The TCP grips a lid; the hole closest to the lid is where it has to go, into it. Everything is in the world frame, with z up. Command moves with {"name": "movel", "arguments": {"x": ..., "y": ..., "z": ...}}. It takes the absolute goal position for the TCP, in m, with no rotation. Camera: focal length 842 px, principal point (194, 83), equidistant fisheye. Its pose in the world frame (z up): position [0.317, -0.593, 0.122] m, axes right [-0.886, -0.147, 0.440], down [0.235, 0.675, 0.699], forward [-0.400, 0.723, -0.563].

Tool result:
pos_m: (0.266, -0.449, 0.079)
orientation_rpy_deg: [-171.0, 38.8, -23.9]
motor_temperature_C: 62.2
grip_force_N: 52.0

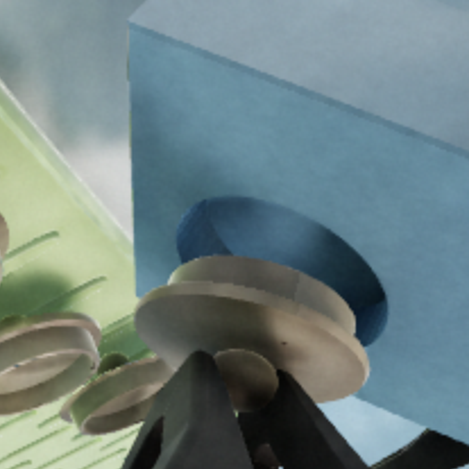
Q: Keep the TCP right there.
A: {"name": "movel", "arguments": {"x": 0.266, "y": -0.449, "z": 0.079}}
